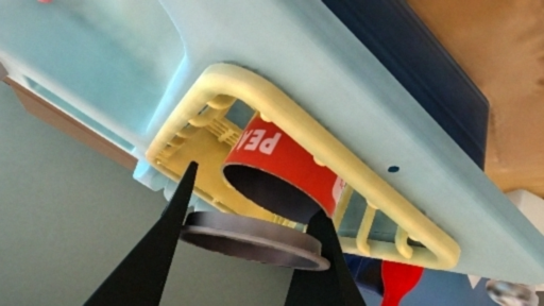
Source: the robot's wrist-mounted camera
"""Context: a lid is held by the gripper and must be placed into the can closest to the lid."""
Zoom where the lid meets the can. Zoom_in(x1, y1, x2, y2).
zoom_in(130, 36, 400, 306)
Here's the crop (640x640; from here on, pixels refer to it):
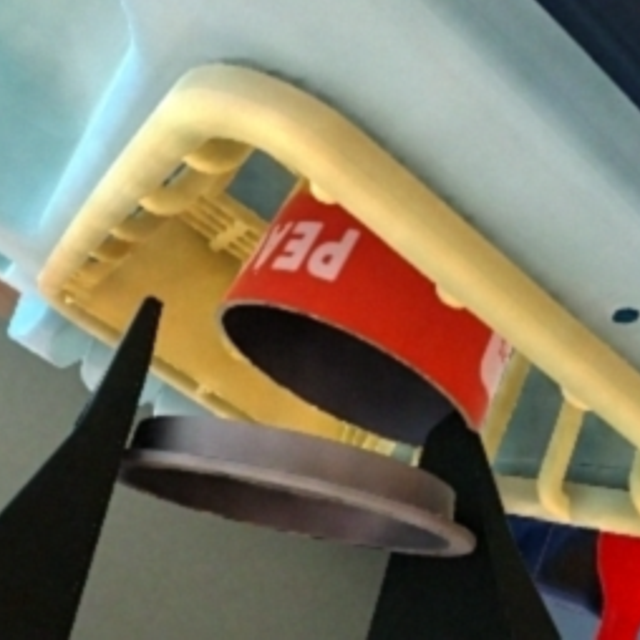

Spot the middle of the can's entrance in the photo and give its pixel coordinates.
(341, 380)

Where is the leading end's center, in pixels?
(295, 466)

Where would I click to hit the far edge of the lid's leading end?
(284, 488)

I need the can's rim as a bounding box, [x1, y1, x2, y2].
[224, 302, 468, 449]

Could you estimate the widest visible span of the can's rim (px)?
275 px

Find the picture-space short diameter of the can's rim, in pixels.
79 px

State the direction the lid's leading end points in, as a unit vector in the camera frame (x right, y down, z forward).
[0.20, -0.88, 0.42]

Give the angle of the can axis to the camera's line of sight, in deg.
74°

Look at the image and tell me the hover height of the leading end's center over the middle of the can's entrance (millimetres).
24 mm

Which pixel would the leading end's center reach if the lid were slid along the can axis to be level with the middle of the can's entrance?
(352, 355)

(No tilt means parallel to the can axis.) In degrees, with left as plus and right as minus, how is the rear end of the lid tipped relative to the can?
-15°

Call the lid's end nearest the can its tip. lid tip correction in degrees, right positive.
15

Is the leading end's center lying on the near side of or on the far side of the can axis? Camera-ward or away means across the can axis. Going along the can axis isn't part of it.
near side

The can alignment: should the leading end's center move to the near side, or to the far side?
far side
